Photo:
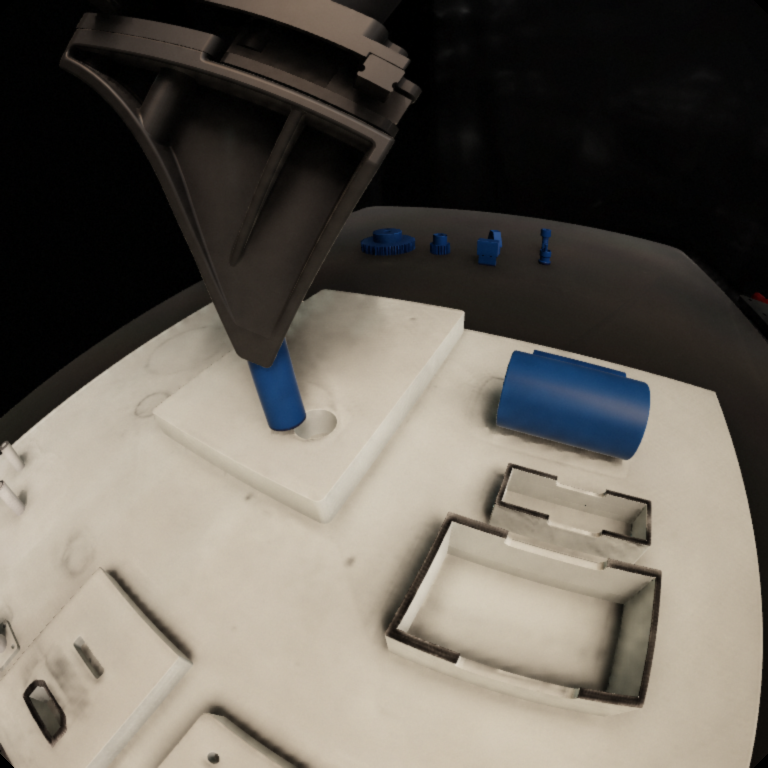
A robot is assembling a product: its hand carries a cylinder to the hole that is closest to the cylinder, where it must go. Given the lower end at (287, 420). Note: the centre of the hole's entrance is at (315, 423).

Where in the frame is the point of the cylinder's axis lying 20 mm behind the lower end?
(273, 375)
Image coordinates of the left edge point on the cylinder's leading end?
(268, 425)
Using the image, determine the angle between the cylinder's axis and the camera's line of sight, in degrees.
59 deg
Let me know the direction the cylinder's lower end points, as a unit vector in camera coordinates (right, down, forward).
[0.13, 0.87, 0.48]
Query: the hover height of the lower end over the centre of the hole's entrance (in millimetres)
2.5 mm
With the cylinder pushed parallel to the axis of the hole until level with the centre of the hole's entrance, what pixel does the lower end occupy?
(288, 425)
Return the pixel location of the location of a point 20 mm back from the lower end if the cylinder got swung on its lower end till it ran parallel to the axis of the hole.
(275, 379)
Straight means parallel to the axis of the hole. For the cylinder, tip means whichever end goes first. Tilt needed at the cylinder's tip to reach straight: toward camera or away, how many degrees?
Away, 9°
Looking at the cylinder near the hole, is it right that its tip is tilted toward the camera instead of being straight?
Yes
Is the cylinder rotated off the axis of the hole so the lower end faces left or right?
right
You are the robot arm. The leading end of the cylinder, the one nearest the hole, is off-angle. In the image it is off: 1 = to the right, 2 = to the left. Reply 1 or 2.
1
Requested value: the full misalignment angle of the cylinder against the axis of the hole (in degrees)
9 deg
